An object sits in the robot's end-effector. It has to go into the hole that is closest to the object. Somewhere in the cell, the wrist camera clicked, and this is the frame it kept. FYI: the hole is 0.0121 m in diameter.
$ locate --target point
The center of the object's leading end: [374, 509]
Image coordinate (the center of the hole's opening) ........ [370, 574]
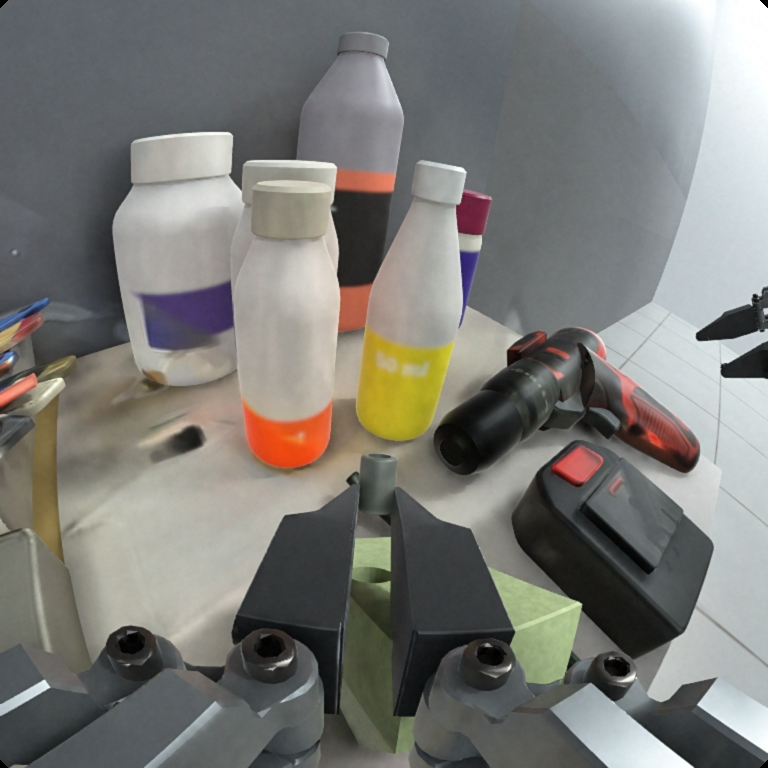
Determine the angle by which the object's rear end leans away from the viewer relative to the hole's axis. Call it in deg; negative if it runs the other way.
-9
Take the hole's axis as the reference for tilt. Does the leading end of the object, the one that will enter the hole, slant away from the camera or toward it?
away
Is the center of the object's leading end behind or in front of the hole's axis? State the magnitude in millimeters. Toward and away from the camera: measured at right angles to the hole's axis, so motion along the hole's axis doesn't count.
Behind, 5.0 mm
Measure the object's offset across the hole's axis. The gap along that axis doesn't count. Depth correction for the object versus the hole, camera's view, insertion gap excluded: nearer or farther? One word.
nearer
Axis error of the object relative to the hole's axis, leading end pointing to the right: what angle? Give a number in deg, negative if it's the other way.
-1
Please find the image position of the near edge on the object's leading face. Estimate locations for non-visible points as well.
[374, 516]
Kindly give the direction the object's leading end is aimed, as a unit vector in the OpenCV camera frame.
[-0.09, 1.00, -0.01]
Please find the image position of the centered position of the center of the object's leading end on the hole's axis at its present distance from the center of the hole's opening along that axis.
[375, 513]
